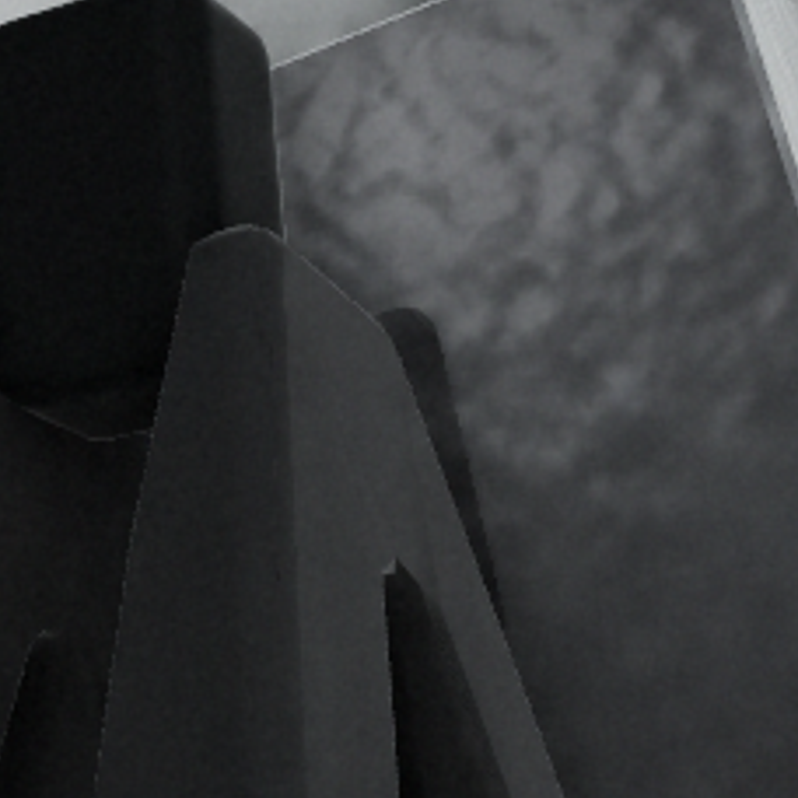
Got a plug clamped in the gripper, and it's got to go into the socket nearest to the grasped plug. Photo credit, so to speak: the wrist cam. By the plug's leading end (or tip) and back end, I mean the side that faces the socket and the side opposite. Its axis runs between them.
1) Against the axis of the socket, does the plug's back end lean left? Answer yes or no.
yes
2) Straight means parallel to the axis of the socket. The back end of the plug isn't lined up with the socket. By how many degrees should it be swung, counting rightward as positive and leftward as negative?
+2.0°
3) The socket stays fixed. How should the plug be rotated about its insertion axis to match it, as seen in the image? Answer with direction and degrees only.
counterclockwise 8.2 degrees
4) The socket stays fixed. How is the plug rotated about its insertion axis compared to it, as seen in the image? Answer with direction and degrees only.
clockwise 8.2 degrees
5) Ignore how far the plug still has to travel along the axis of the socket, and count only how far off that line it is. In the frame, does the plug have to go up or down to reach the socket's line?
It has to go down in the frame.
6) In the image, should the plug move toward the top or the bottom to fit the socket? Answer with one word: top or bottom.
bottom
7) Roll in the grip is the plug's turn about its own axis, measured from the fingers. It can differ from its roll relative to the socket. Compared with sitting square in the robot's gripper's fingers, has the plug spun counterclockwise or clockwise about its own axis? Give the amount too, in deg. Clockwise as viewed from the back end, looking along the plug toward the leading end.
0.0°
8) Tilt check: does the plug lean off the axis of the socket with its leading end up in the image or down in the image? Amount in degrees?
up, 4.3°
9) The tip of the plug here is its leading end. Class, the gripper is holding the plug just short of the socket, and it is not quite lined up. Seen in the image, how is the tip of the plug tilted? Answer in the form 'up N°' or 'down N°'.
up 4.3°
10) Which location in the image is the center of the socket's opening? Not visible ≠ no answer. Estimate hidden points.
(348, 506)
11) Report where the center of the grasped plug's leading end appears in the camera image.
(183, 242)
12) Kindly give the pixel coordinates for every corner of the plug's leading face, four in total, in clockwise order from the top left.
(66, 94), (279, 31), (313, 405), (87, 454)
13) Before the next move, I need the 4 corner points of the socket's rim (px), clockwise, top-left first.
(200, 378), (428, 295), (512, 649), (265, 724)
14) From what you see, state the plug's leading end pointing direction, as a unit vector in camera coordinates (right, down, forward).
[0.51, 0.28, 0.82]
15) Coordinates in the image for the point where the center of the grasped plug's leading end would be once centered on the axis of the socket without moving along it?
(109, 329)
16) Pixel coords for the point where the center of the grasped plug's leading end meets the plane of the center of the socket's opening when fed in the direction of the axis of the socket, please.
(410, 433)
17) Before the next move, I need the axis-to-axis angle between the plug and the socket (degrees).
4.7°
